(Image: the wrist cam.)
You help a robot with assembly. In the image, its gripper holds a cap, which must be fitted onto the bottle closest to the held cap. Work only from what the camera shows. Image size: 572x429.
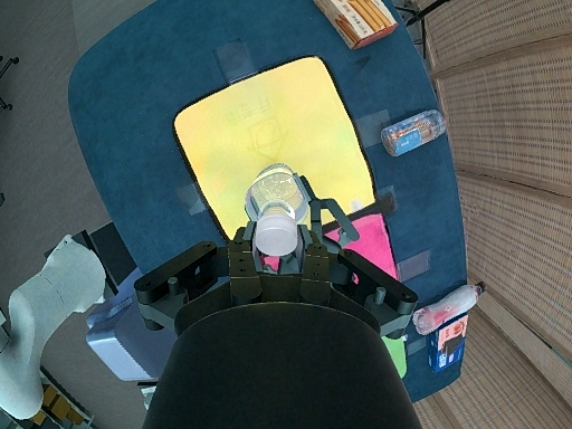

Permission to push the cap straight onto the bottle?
Not yet. Swing the cap's rear end 25.5° towards the camera, pivoting on its leading end. Move the cap 2 mm towards the camera. Then push it straight on.
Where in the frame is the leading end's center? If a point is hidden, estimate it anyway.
[276, 227]
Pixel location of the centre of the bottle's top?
[276, 221]
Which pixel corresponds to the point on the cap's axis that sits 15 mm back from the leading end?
[276, 241]
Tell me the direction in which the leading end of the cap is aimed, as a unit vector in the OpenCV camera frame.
[-0.01, -0.66, 0.75]
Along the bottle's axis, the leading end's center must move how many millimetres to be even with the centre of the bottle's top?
Can't tell exactly from this far: about 0 to 14 mm. A closer look would help.
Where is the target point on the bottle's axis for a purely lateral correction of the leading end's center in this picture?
[276, 225]
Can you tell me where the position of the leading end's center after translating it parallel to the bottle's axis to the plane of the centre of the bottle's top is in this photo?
[276, 224]
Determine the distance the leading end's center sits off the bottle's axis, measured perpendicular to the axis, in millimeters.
2 mm
